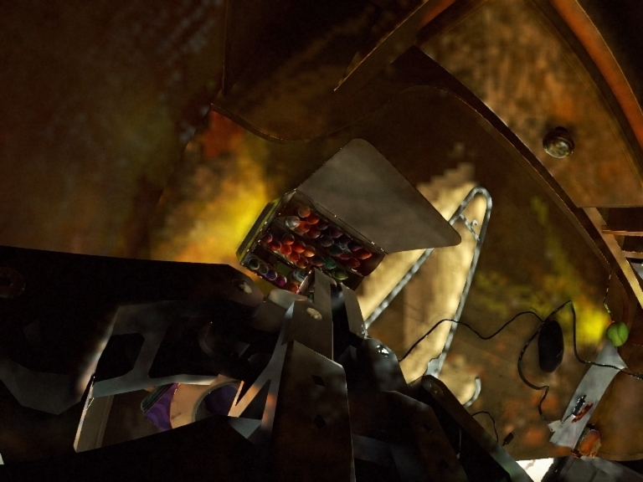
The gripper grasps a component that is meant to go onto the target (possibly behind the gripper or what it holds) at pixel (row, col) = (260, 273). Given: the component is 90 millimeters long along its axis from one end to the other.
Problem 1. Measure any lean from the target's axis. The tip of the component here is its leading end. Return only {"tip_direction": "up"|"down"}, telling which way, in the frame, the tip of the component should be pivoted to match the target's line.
{"tip_direction": "up"}
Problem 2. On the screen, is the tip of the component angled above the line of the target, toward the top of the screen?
No
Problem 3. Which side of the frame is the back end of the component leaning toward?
Left
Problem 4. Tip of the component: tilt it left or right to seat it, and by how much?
Left by 6°
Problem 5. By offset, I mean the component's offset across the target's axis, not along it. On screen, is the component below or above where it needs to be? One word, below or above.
above
